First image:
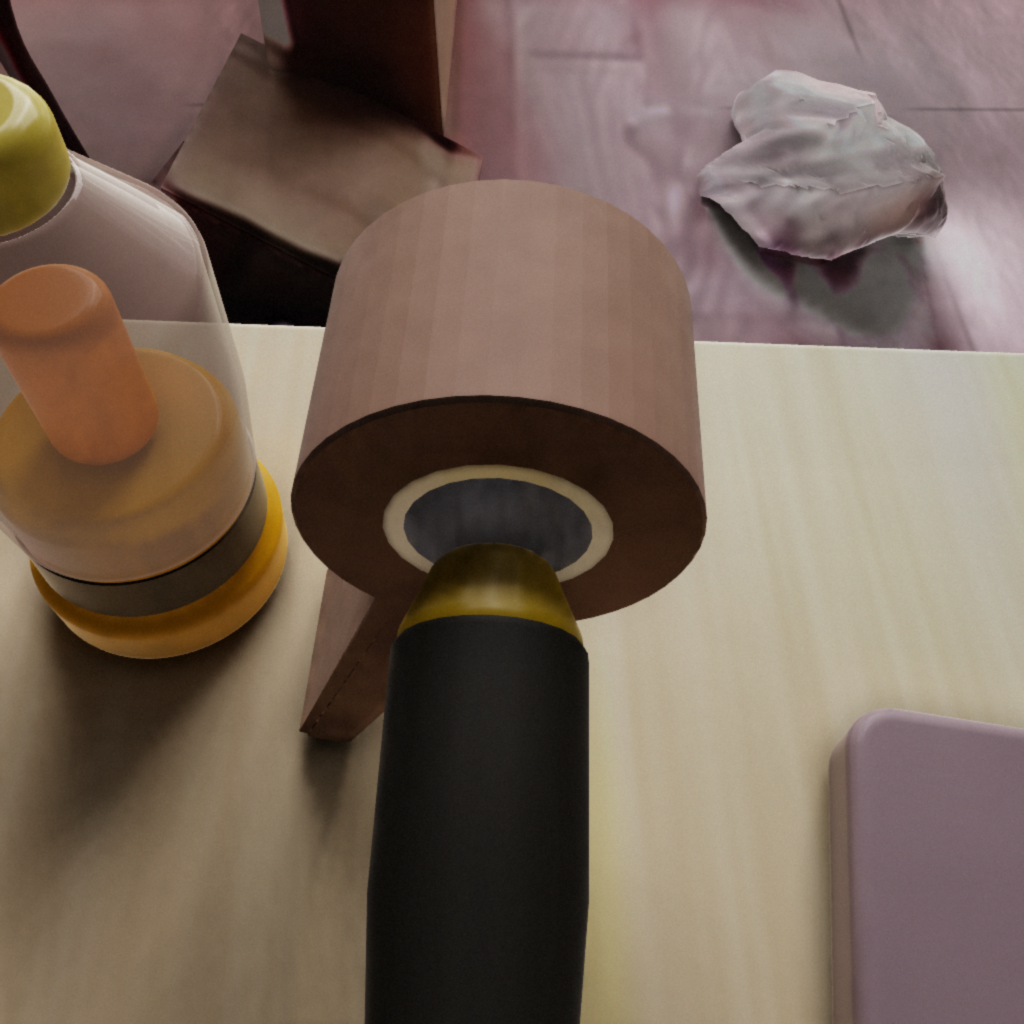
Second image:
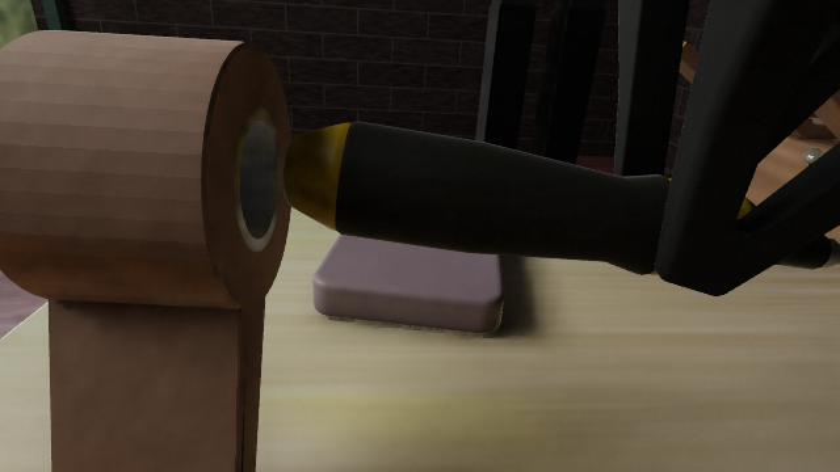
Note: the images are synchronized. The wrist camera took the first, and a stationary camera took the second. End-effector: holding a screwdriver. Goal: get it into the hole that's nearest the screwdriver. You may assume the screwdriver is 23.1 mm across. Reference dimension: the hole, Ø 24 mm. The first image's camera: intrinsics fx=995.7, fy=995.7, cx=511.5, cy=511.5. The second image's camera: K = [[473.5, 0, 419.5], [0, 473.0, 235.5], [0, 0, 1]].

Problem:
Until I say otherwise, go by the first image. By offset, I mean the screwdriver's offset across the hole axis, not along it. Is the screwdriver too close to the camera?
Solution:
Yes.
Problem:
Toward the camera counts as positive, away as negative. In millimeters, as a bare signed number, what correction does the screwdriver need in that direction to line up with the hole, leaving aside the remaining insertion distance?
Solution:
-3
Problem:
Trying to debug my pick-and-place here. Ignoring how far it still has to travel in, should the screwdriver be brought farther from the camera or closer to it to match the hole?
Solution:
Farther
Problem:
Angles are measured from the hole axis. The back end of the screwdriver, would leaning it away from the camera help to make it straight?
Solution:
No
